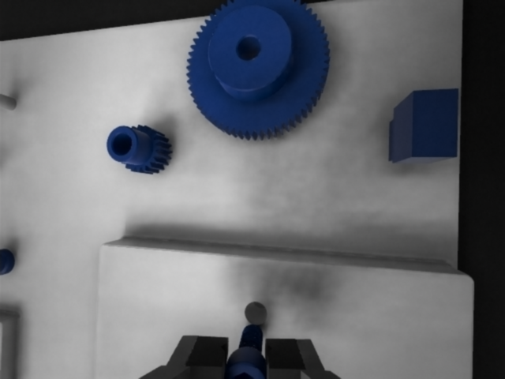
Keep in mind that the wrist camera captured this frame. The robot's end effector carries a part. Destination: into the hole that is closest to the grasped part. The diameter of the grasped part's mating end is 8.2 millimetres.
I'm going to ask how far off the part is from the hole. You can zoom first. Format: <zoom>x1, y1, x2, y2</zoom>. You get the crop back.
<zoom>200, 249, 330, 379</zoom>
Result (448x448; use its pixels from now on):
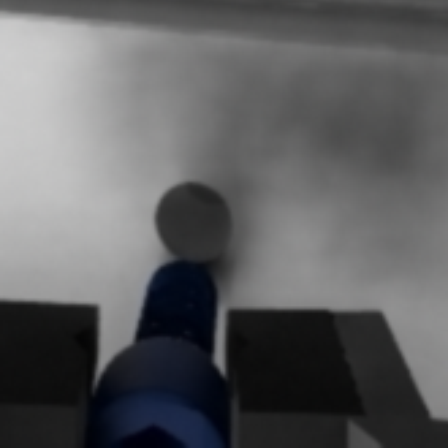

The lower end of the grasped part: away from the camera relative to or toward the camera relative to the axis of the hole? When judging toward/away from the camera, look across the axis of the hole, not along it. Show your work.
Leading end at (182, 295), hole at (193, 222)
Gap along the axis ≈ 1.4 mm
Pushed straight in, it lands at (184, 288)
Its miss has a component of 63.8 px away from the camera
Scale that way ≈ 8.36 px/mm
Offset = 63.8 / 8.36 = 7.6 mm
Final answer: Away

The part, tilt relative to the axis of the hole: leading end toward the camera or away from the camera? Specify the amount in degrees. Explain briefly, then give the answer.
If it were straight, the part would be seen about 32° from end-on
It's seen about 27° from end-on
Its rear end leans 32 - 27 = 5° toward the camera, so its leading end points away from the camera
Final answer: Away, 5°
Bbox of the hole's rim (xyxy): [155, 183, 232, 261]
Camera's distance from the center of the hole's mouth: 10.7 cm
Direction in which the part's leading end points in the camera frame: [0.08, 0.09, 0.99]
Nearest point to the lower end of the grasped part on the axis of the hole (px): (191, 228)
